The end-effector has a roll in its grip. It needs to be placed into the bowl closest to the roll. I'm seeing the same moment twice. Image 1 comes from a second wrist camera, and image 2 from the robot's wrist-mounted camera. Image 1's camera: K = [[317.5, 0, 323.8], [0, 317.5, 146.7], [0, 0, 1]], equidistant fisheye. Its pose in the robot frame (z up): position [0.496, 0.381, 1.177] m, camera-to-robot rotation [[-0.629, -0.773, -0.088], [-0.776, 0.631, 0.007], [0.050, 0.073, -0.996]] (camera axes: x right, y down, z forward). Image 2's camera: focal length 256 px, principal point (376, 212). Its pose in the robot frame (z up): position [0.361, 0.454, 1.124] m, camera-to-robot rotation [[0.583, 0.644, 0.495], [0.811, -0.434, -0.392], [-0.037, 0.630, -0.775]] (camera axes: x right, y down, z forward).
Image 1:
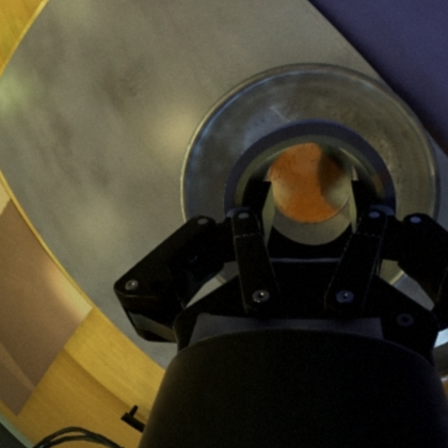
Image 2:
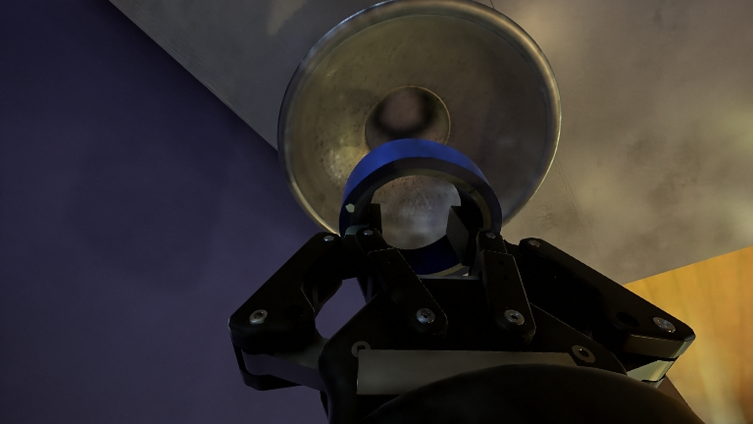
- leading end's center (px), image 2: (413, 209)
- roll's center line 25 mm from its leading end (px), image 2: (416, 232)
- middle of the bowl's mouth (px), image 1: (311, 202)
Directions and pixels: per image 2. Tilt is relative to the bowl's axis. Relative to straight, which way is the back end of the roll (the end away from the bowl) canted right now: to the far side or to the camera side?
Camera side
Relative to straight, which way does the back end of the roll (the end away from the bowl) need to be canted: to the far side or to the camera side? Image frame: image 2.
Far side
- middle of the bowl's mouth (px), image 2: (412, 170)
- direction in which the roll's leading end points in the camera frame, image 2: [0.06, -0.56, 0.83]
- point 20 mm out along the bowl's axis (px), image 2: (414, 185)
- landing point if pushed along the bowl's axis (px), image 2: (410, 182)
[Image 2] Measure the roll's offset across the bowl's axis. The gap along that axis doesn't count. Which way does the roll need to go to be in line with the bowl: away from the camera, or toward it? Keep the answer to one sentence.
It needs to go toward the camera.
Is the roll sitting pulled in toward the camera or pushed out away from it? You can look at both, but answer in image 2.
Pushed out away from the camera, 10.0 mm.
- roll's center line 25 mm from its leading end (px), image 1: (313, 213)
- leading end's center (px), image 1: (311, 199)
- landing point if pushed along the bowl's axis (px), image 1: (310, 188)
